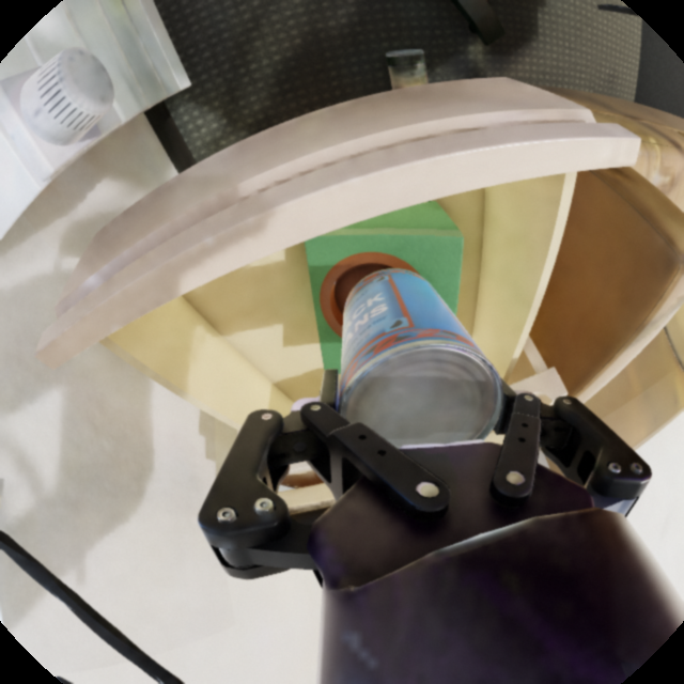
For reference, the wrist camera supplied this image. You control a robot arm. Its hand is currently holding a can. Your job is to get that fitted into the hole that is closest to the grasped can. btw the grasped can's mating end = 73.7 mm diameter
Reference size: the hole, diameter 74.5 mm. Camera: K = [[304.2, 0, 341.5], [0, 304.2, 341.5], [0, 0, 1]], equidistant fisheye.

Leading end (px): x=392, y=315
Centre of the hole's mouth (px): x=374, y=305
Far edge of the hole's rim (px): x=368, y=341
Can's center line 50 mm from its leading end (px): x=403, y=348
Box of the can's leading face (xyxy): [343, 268, 439, 357]
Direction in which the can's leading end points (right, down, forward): [0.02, -0.47, 0.88]
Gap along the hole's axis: 22.5 mm
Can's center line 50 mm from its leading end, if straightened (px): x=387, y=357
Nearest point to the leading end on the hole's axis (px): x=370, y=319
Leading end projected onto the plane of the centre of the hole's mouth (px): x=394, y=301
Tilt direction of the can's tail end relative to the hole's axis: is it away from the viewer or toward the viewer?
Toward
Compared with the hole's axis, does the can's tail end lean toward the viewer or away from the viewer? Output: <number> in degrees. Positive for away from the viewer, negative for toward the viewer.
-9
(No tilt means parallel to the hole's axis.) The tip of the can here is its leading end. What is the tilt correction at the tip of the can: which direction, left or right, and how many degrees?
Right, 9°
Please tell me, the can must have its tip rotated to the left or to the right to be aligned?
To the right.
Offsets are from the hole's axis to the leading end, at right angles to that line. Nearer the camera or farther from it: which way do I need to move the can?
Farther from it.
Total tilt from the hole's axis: 13°
